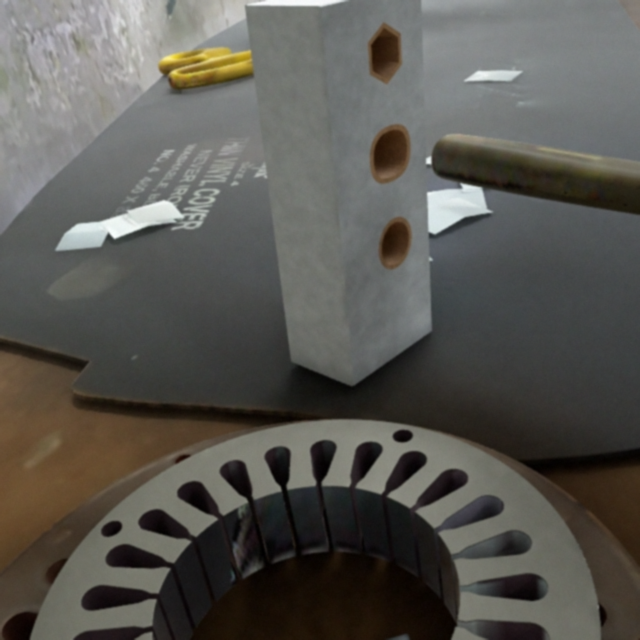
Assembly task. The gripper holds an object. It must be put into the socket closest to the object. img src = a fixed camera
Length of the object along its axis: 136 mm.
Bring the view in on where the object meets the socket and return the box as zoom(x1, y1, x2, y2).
zoom(290, 10, 640, 360)
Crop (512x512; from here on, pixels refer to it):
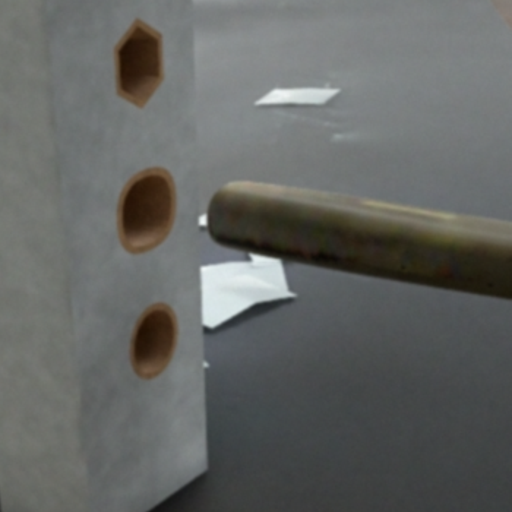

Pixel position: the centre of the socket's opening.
(147, 210)

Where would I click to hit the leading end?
(219, 212)

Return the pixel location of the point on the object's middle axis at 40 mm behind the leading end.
(439, 249)

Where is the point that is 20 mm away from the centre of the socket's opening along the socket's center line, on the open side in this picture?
(242, 225)

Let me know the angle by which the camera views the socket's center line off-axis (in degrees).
53°

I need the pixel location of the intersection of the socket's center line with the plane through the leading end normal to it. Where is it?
(199, 218)

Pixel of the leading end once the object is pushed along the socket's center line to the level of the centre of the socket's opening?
(167, 204)

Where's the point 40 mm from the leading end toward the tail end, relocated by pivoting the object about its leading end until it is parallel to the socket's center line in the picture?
(438, 245)

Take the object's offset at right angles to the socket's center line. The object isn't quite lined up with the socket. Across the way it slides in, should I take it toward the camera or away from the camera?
toward

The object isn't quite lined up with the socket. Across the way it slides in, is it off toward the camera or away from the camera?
away

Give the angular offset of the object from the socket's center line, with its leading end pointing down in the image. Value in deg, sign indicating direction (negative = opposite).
-1

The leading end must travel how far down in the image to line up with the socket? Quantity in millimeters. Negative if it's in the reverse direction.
1.6

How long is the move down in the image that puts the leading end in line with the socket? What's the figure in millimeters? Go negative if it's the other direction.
1.6

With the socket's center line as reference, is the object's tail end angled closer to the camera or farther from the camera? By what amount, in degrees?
Farther, 1°

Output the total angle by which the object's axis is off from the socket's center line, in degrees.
1°

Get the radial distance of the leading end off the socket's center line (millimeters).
5.9 mm
